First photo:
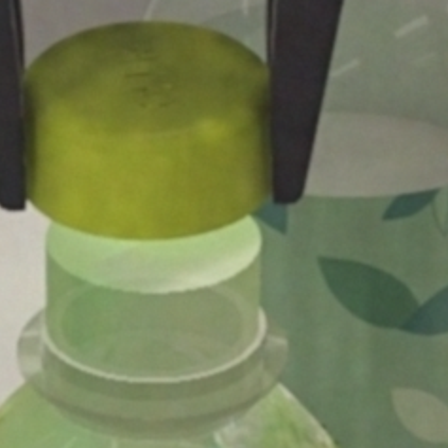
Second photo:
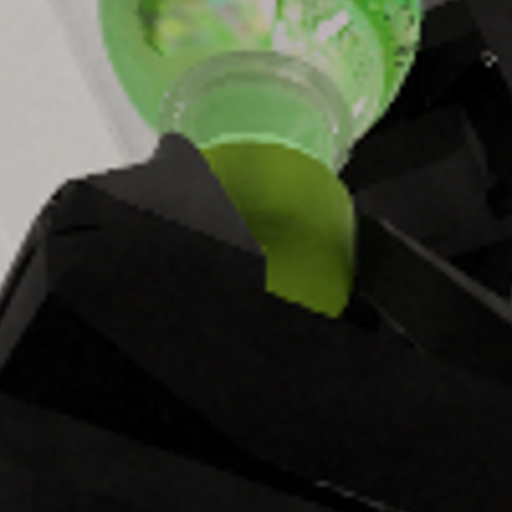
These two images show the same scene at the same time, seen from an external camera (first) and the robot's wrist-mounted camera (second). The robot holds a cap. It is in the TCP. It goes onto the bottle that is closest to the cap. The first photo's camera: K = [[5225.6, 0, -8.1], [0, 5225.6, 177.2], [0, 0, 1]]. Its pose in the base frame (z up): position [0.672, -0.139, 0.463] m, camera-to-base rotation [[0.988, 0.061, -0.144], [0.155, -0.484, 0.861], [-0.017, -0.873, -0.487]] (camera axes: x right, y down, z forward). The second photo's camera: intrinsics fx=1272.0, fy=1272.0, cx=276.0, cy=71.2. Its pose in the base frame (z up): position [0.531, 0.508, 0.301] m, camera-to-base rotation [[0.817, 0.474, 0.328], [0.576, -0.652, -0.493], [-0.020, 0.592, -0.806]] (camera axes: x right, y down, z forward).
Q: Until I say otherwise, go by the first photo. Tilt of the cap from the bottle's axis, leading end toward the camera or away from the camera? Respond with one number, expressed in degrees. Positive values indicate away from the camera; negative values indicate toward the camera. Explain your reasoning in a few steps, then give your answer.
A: If it were straight, the cap would be seen about 61° from end-on
It's seen about 61° from end-on
Its back end leans 61 - 61 = 0°
Answer: 0

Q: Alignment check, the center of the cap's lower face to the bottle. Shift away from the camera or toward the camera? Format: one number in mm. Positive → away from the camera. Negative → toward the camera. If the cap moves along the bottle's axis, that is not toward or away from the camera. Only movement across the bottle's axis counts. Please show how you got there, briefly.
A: The first photo: leading end at (148, 176), bottle at (152, 237)
The second photo: leading end at (253, 218), bottle at (252, 196)
Let g be the gap along the axis, d the offset away from the first photo's camera, and s the offset to the right in the first photo
s ≈ -0.5 mm
In the first photo it looks 7.2 mm out along the axis: 0.87 g + 0.5 d = 7.2
In the second photo it looks 3.3 mm out along the axis: 0.67 g - 0.68 d + 0.31 s = 3.3
Solving: g = 7.1 mm, d = 2.0 mm
Answer: -2.0

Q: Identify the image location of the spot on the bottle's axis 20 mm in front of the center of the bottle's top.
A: (152, 89)

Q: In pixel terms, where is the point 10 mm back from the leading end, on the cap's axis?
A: (147, 102)

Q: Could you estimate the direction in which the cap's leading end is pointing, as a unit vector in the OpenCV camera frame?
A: [0.03, 0.87, 0.49]

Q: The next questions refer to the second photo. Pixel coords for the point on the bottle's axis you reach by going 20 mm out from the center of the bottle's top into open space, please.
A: (247, 290)

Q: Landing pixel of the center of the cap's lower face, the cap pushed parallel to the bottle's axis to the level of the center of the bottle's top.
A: (254, 186)

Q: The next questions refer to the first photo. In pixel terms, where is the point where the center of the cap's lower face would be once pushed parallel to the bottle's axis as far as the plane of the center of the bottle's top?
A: (148, 229)

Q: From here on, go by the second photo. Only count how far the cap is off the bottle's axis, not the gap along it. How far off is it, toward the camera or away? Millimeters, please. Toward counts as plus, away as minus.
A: +2.0 mm

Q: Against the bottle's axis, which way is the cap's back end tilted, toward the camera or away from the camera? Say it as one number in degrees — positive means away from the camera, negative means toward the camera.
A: 0
